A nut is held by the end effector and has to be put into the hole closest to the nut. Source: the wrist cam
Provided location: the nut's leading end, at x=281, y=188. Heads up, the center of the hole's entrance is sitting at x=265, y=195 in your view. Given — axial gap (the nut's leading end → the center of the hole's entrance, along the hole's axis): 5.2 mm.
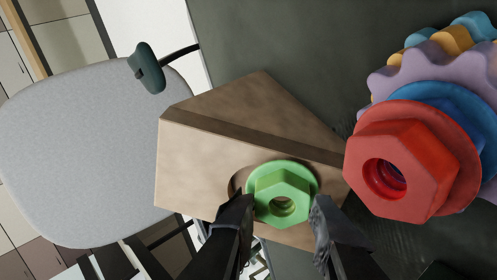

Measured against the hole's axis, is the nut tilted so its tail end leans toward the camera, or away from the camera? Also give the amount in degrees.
toward, 3°
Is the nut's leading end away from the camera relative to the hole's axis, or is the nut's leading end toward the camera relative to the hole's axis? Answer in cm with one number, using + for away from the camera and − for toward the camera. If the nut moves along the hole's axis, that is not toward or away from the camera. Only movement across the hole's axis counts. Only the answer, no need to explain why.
-1.1
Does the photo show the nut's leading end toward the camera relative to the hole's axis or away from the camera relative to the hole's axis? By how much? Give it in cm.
toward, 1.1 cm
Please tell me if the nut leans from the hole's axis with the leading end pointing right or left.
left
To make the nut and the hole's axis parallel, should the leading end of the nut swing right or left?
right
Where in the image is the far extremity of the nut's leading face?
x=276, y=215
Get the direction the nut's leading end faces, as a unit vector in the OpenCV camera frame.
[0.08, -0.49, 0.87]
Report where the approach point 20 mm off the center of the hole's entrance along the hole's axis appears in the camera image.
x=259, y=224
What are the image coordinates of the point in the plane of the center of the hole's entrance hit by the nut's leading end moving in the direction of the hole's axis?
x=282, y=182
